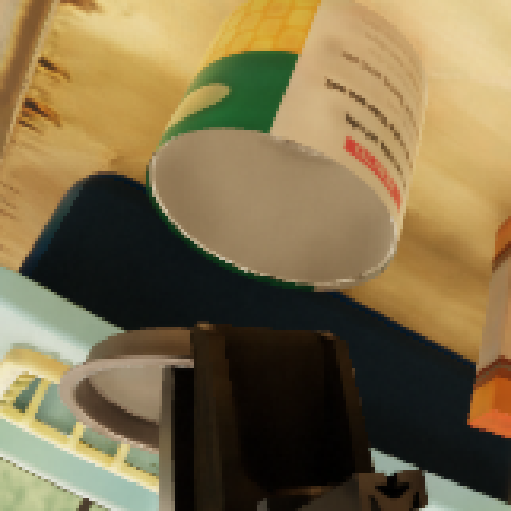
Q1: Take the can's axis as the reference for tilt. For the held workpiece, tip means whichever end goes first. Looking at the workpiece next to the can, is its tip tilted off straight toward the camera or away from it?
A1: Its tip is tilted off away from the camera.
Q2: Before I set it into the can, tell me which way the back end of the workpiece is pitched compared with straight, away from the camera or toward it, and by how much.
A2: Toward the camera by 5°
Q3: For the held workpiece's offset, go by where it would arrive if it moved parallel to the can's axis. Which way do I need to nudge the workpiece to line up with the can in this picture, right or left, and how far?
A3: Left, 1.5 mm
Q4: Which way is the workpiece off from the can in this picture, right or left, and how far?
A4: Right, 1.5 mm
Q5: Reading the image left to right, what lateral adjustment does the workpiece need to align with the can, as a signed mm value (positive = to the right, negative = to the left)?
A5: -1.5 mm
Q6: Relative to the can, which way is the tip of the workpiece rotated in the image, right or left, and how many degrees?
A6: Left, 11 degrees
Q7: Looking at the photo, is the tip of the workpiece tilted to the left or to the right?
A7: To the left.
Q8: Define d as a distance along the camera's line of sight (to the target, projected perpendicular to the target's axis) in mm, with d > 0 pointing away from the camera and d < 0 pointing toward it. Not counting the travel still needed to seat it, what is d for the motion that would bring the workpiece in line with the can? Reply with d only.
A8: -5.3
